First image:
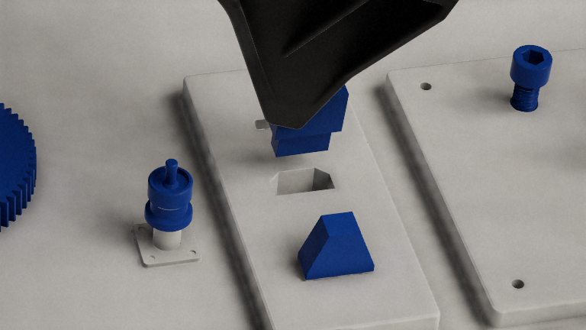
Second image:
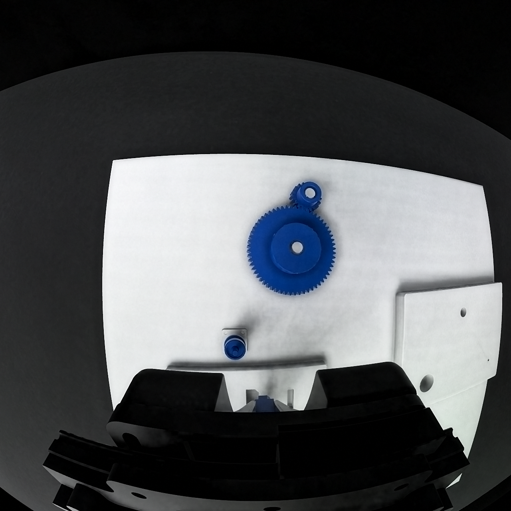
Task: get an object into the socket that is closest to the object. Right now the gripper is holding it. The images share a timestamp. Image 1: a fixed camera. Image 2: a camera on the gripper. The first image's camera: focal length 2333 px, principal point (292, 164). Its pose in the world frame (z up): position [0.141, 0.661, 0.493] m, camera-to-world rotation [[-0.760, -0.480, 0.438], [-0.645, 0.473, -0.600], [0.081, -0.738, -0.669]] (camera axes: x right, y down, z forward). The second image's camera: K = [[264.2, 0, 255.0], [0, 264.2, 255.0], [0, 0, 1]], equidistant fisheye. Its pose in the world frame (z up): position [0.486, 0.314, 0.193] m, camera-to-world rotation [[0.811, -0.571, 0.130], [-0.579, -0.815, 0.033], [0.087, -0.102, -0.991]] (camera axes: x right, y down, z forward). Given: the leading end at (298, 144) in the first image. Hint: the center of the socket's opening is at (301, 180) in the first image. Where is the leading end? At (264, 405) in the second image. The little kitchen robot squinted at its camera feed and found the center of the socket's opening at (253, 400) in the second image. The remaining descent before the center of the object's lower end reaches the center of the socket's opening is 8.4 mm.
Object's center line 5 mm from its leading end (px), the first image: (300, 133)
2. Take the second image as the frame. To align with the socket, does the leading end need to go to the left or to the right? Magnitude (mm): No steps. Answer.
Left, 7 mm
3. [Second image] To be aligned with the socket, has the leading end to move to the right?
No
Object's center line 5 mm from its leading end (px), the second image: (264, 409)
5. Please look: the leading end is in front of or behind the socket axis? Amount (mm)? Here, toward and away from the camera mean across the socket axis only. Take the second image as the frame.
Behind, 2 mm
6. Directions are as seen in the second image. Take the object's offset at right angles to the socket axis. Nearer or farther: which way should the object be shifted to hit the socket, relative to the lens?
Nearer
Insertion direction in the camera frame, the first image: [-0.08, 0.74, 0.67]
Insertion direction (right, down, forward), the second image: [-0.09, 0.10, 0.99]
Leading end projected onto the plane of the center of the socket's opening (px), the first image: (296, 164)
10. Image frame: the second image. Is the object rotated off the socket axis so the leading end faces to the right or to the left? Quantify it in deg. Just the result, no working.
Right, 6 degrees
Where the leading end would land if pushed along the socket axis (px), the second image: (263, 400)
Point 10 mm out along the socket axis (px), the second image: (254, 406)
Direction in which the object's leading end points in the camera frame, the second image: [0.01, 0.08, 1.00]
